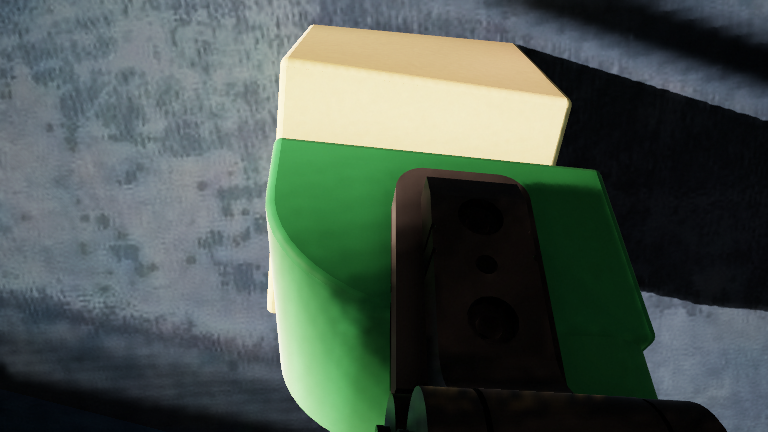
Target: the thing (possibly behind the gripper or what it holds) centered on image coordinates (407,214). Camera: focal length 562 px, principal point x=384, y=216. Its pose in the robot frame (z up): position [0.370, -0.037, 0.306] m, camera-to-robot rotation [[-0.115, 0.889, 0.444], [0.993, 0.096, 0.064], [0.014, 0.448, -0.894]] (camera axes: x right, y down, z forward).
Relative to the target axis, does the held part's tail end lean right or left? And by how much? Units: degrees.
3° left
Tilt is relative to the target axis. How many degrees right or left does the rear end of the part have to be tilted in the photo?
3° right.
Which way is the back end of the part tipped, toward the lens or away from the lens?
Away from the lens
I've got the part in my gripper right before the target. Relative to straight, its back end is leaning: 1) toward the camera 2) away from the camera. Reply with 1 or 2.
2
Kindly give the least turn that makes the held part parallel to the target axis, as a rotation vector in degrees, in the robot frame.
[3, -25, 0]
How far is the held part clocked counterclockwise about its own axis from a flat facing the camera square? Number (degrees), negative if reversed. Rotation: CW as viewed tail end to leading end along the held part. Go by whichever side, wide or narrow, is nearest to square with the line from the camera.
-11
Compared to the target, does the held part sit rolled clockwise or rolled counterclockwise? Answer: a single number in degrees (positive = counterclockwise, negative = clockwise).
+1
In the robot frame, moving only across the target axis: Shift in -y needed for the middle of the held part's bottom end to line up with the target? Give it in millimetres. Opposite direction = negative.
+1.6
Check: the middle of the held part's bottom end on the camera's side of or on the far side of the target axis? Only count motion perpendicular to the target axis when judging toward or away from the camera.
far side
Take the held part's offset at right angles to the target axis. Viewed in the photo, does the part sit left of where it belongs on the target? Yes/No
No
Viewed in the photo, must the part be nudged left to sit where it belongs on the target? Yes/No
Yes
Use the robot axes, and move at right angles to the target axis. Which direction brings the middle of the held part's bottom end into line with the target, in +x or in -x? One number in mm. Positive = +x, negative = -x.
-0.3
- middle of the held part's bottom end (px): x=418, y=250
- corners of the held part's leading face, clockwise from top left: x=274, y=133, x=608, y=155, x=509, y=324, x=286, y=315
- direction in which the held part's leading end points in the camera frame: [-0.01, -0.78, 0.62]
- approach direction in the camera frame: [-0.01, -0.45, 0.89]
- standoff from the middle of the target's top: 18.0 mm
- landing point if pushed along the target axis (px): x=413, y=215
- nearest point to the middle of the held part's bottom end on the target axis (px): x=411, y=248
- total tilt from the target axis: 25°
